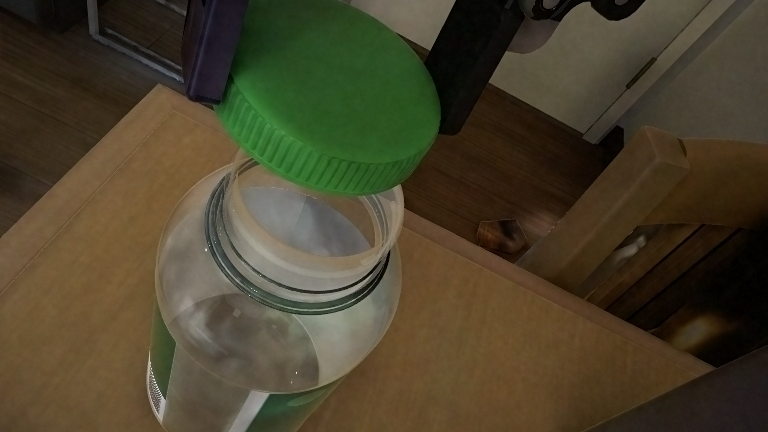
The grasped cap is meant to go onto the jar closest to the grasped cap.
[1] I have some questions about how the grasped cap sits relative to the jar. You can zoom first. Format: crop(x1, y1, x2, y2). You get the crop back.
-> crop(120, 0, 510, 390)
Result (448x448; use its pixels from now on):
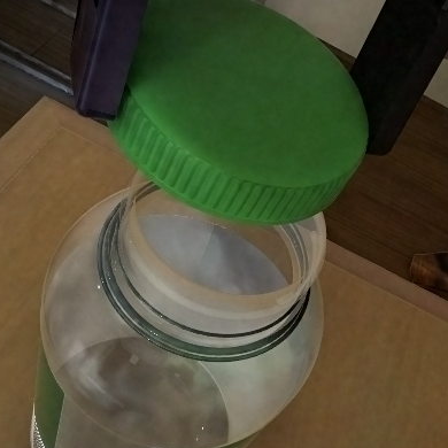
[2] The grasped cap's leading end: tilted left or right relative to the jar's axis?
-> left
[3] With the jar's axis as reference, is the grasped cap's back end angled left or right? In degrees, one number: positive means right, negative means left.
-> +4
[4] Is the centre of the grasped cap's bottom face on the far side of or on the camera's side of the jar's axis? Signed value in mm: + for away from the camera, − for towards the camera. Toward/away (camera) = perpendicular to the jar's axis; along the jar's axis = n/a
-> +13.7
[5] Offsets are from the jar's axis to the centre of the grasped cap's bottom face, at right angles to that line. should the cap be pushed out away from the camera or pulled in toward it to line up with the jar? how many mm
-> pulled in toward the camera, 13.7 mm
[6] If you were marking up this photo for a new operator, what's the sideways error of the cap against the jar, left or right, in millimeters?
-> Left, 8.1 mm
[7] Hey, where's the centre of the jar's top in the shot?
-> (233, 211)
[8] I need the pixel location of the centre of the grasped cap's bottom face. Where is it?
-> (234, 116)
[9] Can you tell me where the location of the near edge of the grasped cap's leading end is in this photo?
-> (193, 207)
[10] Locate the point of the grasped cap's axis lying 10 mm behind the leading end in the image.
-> (250, 85)
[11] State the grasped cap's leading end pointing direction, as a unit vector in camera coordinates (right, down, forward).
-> [-0.43, 0.53, 0.74]
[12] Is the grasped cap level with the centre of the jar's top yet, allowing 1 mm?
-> no
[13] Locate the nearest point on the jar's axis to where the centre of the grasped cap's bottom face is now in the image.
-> (251, 171)
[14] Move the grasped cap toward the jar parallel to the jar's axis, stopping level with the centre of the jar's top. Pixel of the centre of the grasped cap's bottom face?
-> (218, 158)
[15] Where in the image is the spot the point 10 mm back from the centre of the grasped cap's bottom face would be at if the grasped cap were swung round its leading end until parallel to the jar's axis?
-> (247, 84)
